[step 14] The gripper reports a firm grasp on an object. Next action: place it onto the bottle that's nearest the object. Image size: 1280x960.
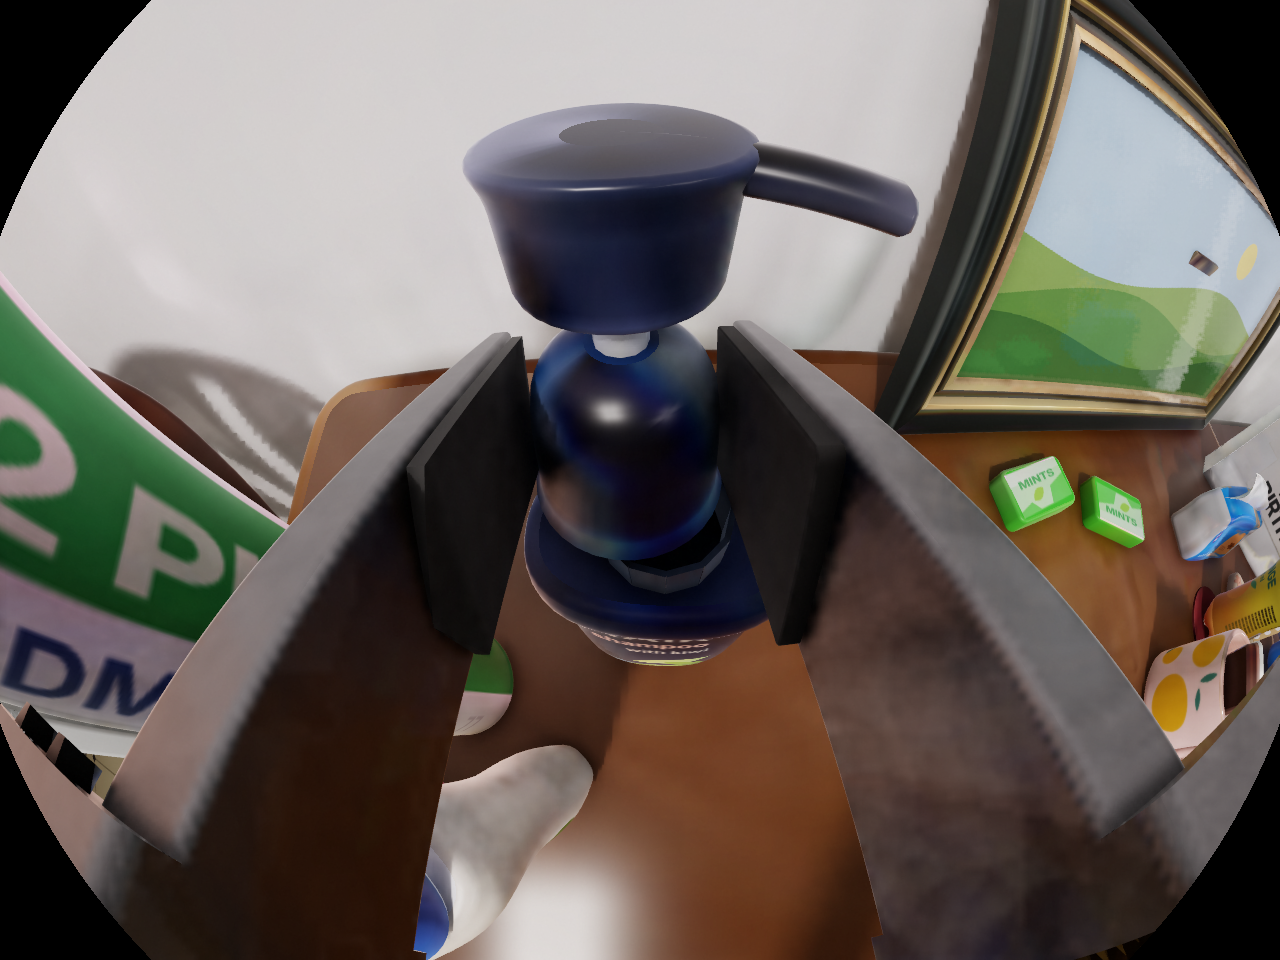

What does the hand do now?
Tilt the object's rear end 5.4 degrees toward the camera, pivoting on its lower end. Shift the object 7.9 mm right and 7.3 mm toward the camera. Then slide it straight on.
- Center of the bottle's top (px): (665,506)
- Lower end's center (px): (628,473)
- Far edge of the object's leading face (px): (626,402)
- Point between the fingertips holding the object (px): (624,397)
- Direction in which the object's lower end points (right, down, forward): [0.01, 0.52, 0.85]
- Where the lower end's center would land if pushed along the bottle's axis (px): (629,479)
